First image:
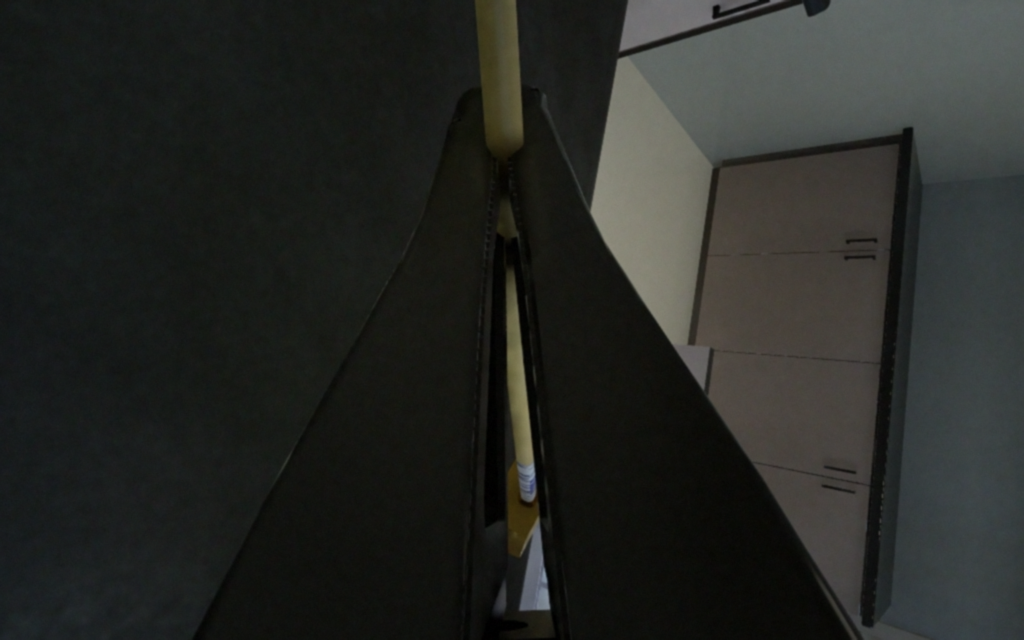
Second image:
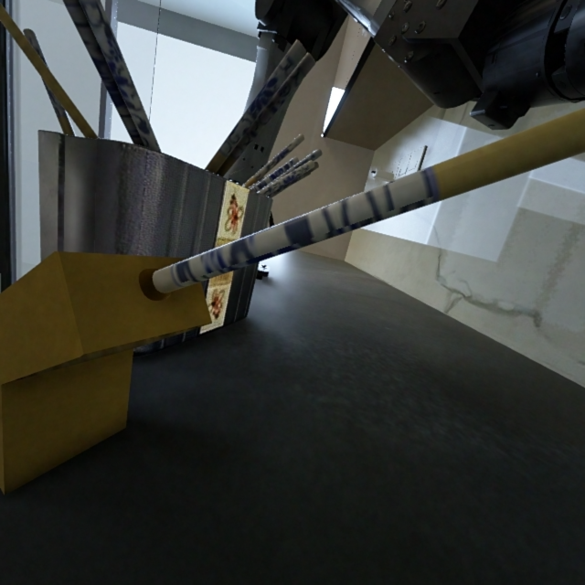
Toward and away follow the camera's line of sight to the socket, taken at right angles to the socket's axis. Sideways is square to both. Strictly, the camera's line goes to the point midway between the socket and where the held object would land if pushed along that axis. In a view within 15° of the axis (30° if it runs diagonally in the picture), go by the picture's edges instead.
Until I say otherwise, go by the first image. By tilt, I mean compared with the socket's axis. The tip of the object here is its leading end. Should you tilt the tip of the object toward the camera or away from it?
toward
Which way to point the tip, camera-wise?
Toward the camera.
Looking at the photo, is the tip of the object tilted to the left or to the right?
To the right.
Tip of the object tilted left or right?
Right
